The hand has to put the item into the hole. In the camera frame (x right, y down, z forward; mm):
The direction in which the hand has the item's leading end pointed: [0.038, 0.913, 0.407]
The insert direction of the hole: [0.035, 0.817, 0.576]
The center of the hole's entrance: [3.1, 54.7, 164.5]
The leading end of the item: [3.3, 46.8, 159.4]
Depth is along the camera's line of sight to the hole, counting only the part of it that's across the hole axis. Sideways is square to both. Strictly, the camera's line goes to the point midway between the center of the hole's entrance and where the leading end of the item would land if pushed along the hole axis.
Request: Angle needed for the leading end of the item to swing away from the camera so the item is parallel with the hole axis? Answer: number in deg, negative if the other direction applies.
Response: +11

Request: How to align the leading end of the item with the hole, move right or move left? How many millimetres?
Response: Left, 1 mm

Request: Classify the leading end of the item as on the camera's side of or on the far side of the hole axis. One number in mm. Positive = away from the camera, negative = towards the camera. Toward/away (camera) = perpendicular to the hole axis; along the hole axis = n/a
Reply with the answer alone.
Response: 0
